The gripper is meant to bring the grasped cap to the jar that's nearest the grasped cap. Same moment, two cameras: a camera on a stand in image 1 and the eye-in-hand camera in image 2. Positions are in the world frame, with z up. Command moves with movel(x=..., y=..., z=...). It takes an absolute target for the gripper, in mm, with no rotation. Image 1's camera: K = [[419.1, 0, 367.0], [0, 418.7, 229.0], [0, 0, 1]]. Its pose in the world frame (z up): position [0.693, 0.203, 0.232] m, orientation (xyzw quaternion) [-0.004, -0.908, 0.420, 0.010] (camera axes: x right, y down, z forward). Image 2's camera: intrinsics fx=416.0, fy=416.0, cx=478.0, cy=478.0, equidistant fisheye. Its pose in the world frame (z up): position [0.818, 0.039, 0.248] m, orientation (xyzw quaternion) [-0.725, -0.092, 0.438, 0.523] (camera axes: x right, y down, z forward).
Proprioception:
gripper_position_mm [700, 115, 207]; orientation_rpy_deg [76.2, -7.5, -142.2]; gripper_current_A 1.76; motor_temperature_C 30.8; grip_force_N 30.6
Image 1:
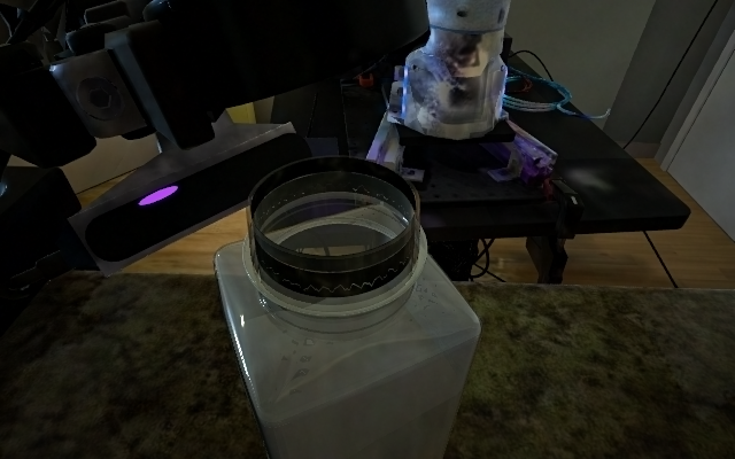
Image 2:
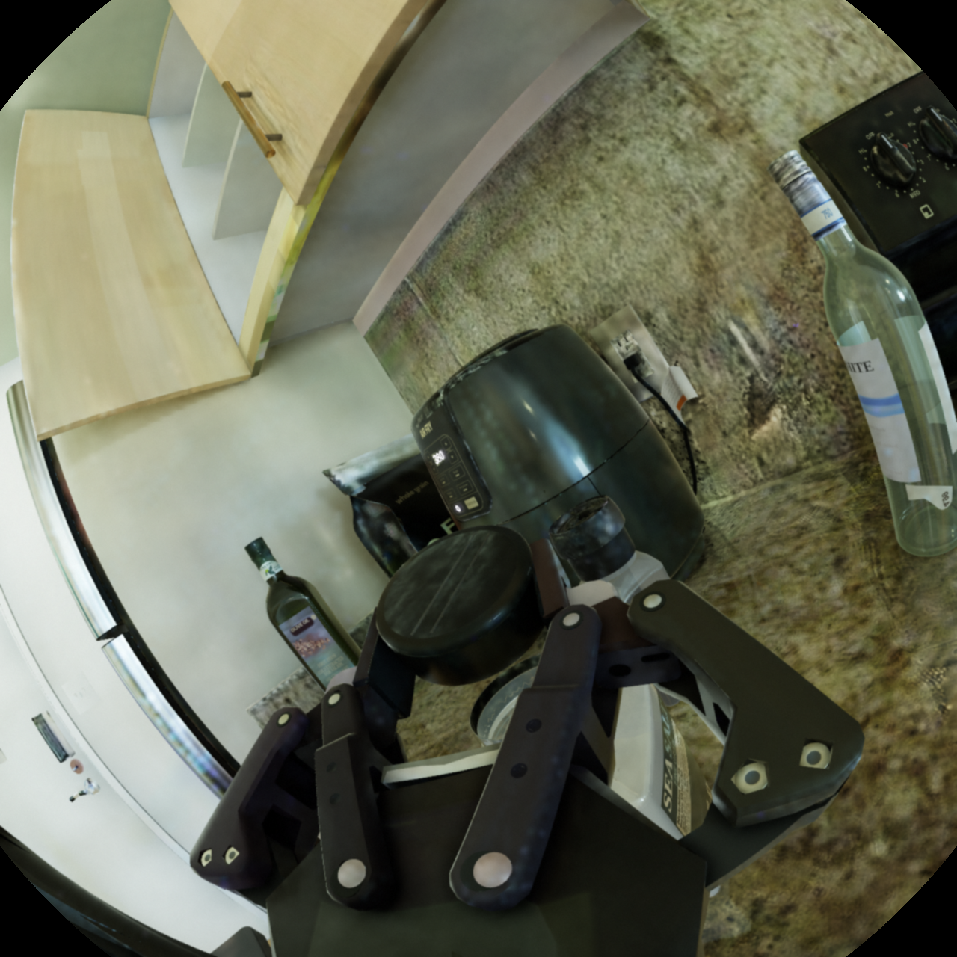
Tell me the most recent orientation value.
[76.2, -7.5, -142.2]
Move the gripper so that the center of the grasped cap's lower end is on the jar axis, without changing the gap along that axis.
movel(x=696, y=115, z=207)
